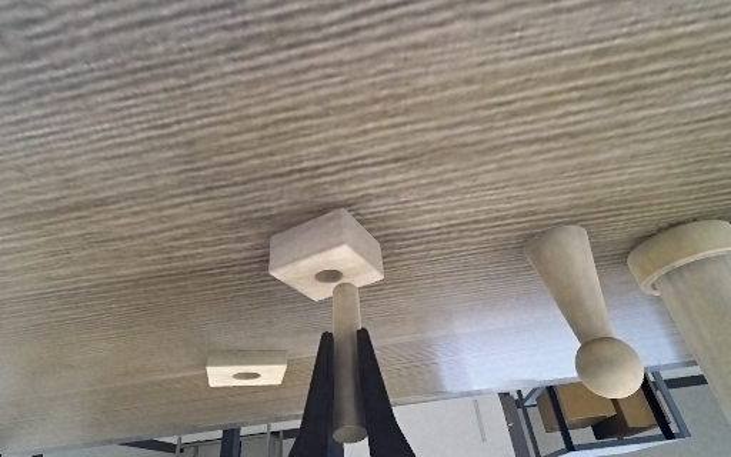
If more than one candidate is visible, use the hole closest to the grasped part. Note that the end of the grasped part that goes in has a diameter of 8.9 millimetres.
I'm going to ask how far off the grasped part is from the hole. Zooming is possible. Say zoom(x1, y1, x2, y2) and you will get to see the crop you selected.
zoom(270, 230, 440, 400)
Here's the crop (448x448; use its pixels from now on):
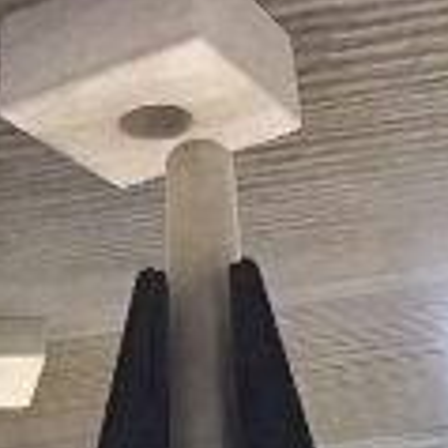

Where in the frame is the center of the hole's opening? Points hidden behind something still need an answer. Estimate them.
(156, 125)

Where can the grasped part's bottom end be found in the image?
(199, 160)

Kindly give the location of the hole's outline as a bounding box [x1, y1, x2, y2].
[119, 106, 193, 142]

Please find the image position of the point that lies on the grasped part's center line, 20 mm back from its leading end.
(205, 287)

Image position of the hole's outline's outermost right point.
(193, 122)

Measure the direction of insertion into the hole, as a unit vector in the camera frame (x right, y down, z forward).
[-0.09, -0.82, 0.57]

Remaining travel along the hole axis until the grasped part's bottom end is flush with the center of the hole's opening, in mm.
5.4 mm

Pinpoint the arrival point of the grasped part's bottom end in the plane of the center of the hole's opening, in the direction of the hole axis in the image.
(196, 123)

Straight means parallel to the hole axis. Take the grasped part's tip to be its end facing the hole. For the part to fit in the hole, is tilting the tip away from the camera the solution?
No

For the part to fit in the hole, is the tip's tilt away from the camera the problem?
Yes

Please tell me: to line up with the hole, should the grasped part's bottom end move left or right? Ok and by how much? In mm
5.3 mm left

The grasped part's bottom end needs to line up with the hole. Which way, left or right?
left

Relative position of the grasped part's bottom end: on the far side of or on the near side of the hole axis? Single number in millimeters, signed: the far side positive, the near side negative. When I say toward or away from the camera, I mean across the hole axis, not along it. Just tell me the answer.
0.4
